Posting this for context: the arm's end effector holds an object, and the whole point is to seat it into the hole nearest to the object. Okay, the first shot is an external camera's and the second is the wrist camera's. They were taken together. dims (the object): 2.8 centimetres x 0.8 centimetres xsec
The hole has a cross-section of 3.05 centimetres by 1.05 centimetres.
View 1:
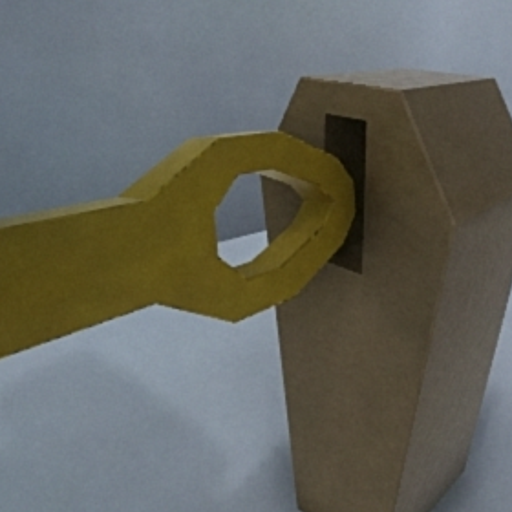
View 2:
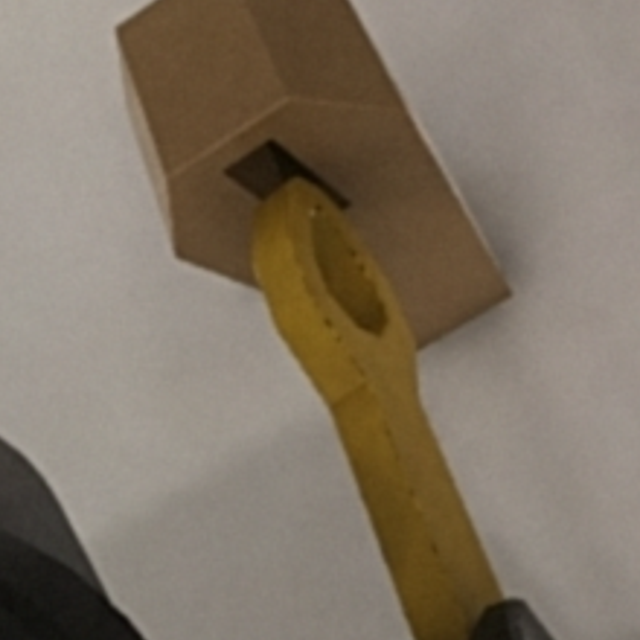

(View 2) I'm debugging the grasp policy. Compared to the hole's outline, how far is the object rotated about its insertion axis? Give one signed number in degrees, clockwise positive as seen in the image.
-10°
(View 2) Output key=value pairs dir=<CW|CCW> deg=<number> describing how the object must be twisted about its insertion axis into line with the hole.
dir=CW deg=10
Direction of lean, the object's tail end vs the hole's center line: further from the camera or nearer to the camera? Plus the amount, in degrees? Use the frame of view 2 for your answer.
nearer, 3 degrees
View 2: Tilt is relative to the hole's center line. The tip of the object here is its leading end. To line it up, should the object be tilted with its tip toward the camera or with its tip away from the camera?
Tilt it 3° with its tip toward the camera.
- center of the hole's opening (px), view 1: (343, 194)
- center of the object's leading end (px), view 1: (339, 195)
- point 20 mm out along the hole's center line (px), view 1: (263, 220)
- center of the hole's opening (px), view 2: (289, 188)
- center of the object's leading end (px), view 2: (290, 193)
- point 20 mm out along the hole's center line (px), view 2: (330, 285)
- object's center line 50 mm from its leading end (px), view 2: (397, 460)
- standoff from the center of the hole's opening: 0.8 mm
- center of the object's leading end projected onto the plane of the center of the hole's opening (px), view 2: (289, 189)
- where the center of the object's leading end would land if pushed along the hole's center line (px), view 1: (342, 194)
